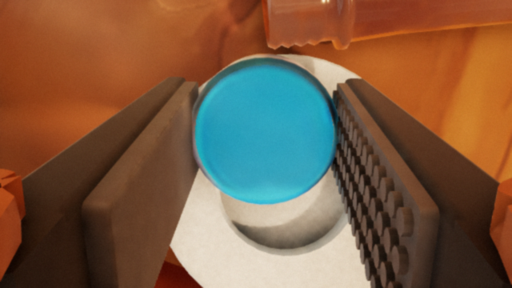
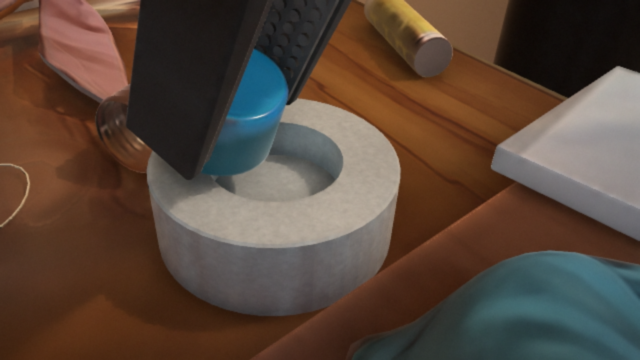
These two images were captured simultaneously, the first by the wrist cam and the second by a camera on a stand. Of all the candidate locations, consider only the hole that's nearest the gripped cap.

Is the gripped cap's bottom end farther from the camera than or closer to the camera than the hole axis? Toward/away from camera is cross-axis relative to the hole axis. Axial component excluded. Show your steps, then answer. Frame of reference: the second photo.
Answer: Leading end at [214, 132], hole at [275, 158]
Gap along the axis ≈ 5.6 mm
Pushed straight in, it lands at [215, 148]
Its miss has a component of 11.8 px farther from the camera
Scale that way ≈ 2.05 px/mm
Offset = 11.8 / 2.05 = 5.8 mm
=> farther
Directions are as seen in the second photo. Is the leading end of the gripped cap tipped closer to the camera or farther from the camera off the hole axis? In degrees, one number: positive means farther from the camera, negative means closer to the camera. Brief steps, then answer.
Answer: If it were straight, the gripped cap would be seen about 57° from end-on
It's seen about 45° from end-on
Its rear end leans 57 - 45 = 12° closer to the camera, so its leading end points farther from the camera
=> 12
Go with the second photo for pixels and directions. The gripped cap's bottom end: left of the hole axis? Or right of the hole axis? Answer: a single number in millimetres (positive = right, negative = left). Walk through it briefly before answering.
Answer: Leading end at [214, 132], hole at [275, 158]
Gap along the axis ≈ 5.6 mm
Pushed straight in, it lands at [215, 148]
Its miss has a component of 59.2 px left
Scale that way ≈ 3.59 px/mm
Offset = 59.2 / 3.59 = 16.5 mm
=> -16.5
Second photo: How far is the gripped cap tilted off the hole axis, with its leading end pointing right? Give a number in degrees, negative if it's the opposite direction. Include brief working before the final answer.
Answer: Leading end at [214, 132]
10 mm back along its center line: [220, 106]
If it were straight, that would be at [211, 100]
The difference has a component of 8.7 px right
At about 3.82 px/mm, that's 8.7 / 3.82 = 2.3 mm
Its rear end leans asin(2.3 / 10) = 13° that way, so its leading end points left
=> -13
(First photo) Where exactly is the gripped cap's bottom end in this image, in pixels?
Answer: [265, 118]
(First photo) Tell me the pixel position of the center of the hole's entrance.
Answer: [287, 182]
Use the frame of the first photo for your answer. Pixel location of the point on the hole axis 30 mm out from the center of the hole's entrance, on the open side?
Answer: [296, 182]
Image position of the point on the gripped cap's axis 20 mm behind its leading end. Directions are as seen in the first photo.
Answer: [264, 134]
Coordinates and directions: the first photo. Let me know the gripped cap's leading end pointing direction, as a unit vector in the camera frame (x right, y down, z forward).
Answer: [0.03, -0.23, 0.97]
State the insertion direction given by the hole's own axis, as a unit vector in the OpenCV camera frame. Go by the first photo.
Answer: [0.00, 0.09, 1.00]
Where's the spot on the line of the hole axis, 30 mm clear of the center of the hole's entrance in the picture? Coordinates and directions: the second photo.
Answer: [274, 59]
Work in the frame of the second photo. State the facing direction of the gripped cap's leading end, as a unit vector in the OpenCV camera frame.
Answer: [-0.29, 0.63, 0.72]
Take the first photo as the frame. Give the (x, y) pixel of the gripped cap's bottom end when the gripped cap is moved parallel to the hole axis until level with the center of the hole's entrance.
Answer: [264, 121]
